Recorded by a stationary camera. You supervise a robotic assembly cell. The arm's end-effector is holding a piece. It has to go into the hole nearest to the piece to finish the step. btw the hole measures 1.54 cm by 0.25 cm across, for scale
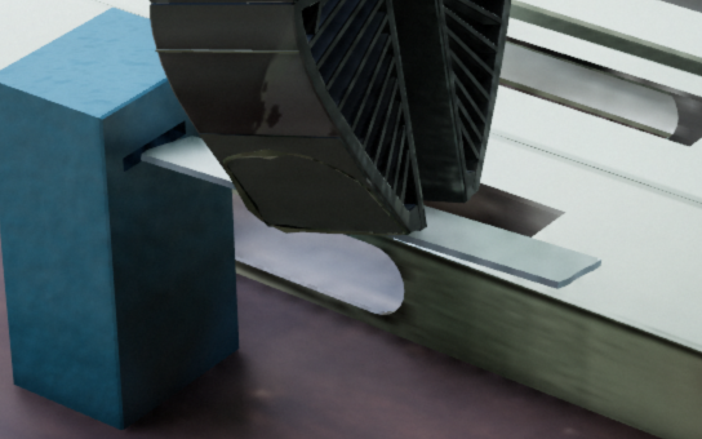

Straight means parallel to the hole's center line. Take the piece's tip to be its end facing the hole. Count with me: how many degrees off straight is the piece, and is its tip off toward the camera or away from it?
3 degrees, toward the camera.
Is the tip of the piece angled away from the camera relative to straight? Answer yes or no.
no
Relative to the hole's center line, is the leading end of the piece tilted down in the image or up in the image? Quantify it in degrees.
down, 2°
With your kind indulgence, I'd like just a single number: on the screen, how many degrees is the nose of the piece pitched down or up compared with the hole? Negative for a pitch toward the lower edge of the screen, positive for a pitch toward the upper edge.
-2°
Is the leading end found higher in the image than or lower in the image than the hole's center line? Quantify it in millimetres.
higher, 0.4 mm
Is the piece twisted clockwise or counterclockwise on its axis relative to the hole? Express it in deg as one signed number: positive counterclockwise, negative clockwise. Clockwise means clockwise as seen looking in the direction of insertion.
-13
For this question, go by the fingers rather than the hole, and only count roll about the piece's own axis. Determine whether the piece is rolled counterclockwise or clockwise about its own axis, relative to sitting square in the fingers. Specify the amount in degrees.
clockwise, 6°
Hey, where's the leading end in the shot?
(164, 147)
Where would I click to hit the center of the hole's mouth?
(154, 146)
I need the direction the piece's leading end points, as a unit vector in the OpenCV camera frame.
[-0.83, -0.26, 0.50]
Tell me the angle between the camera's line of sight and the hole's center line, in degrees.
54°
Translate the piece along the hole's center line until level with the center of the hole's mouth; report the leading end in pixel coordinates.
(154, 143)
